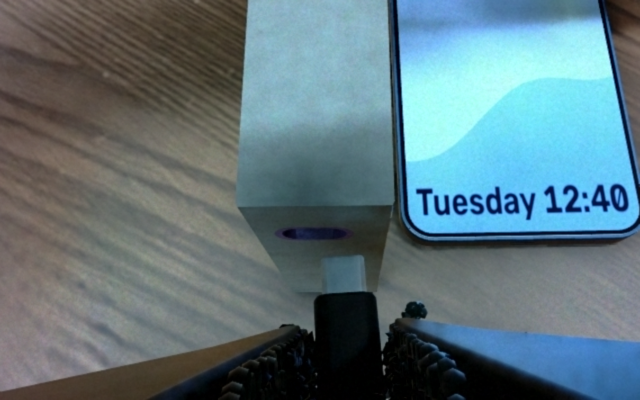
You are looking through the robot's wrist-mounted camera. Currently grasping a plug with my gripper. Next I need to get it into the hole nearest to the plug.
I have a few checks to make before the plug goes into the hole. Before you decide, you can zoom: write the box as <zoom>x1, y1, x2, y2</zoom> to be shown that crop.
<zoom>190, 130, 460, 400</zoom>
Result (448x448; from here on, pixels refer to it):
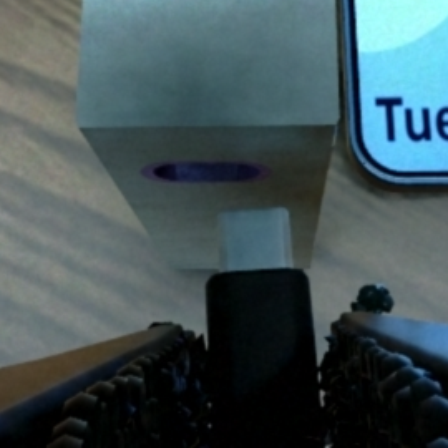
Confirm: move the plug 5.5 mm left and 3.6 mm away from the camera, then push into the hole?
No. Tilt the plug's rear end 3° left and 6° away from the camera, pivoting on its leading end. Then make that move, and slide it straight in.
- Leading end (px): (252, 211)
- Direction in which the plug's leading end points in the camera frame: [-0.05, -0.91, 0.42]
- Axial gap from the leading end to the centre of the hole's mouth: 5.7 mm
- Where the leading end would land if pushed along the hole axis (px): (252, 164)
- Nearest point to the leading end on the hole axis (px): (205, 218)
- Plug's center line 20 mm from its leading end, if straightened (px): (252, 391)
